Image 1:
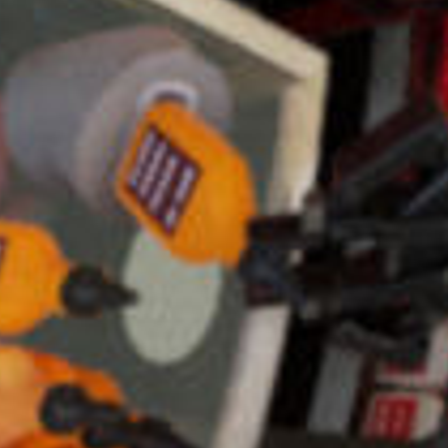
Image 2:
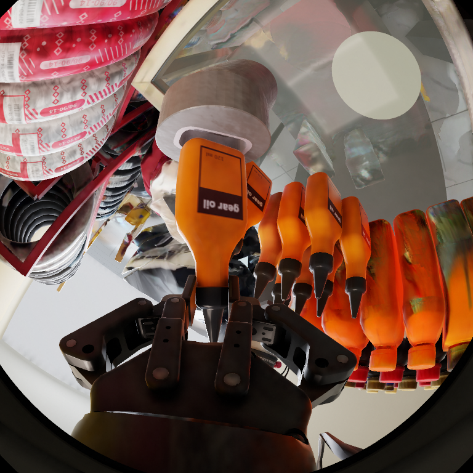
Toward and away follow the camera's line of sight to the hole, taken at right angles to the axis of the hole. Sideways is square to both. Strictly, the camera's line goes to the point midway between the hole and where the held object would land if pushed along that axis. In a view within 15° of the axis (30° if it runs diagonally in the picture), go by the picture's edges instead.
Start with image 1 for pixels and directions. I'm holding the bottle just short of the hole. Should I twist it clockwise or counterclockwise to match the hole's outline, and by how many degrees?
Counterclockwise, 7.5 degrees.
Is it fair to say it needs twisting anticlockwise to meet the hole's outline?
Yes
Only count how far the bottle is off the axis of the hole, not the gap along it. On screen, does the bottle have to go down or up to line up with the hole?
Up
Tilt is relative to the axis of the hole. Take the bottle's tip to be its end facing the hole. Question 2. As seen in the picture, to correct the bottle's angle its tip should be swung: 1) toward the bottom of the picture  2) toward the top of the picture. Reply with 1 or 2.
2
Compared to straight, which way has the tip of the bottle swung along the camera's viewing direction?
Toward the camera
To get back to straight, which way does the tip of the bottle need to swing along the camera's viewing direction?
Away from the camera
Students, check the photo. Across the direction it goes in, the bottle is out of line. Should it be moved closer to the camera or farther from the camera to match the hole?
Farther
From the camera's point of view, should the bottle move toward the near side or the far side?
Toward the far side.
